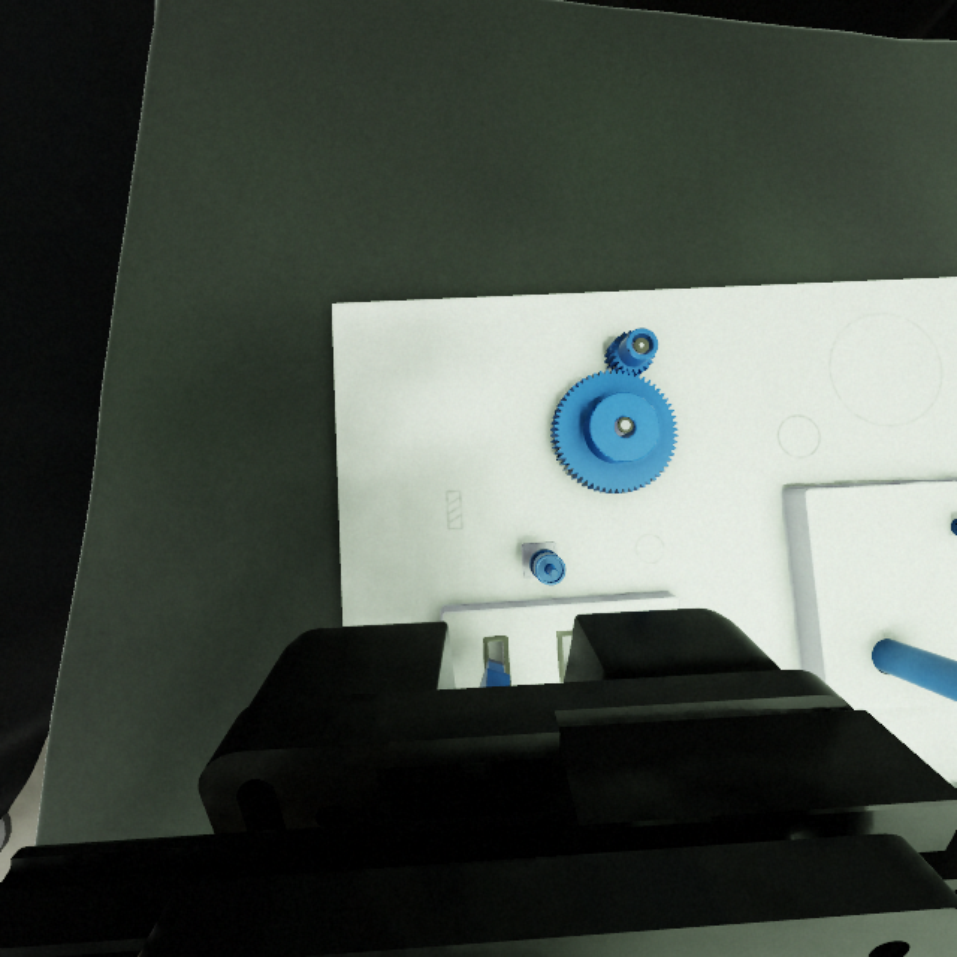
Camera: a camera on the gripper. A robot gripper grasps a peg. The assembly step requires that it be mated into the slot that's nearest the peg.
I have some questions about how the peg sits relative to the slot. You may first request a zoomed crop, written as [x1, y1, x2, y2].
[420, 590, 570, 740]
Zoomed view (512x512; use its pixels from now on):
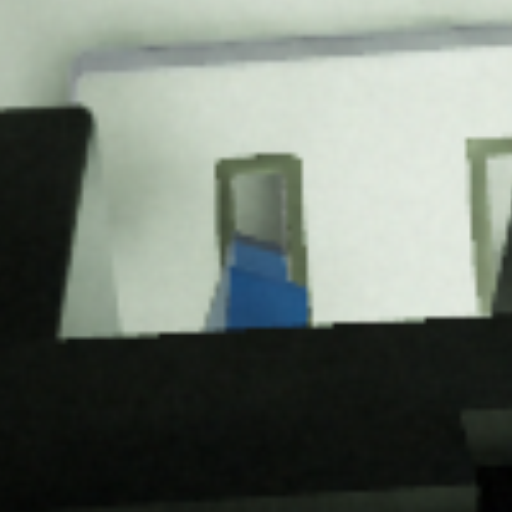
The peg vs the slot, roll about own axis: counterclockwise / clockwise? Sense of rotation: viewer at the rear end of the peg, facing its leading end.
clockwise
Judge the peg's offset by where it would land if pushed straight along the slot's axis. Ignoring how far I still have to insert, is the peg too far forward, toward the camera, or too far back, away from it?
It's too far forward.
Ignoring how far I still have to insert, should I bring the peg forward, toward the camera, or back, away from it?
I should bring it back.
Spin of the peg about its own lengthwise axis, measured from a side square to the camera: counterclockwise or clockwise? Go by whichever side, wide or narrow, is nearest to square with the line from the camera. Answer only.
clockwise
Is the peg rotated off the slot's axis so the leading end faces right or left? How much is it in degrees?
1.6° right
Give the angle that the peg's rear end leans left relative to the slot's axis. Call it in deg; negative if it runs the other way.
1.6
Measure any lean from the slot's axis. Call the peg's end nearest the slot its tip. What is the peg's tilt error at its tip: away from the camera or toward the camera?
The tip is off by 8.4° toward the camera.
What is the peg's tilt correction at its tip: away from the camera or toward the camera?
The tip needs 8.4° away from the camera.
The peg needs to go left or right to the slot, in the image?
Right
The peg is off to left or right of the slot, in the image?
Left
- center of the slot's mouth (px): (262, 245)
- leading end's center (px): (236, 306)
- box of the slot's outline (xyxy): [231, 171, 293, 318]
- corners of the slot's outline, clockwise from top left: (231, 175), (284, 171), (293, 314), (239, 318)
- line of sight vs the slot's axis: 23.4°
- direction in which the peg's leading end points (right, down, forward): [-0.02, -0.09, 1.00]
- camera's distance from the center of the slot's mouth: 19.7 cm
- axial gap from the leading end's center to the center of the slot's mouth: 19.9 mm
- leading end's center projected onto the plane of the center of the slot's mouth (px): (229, 236)
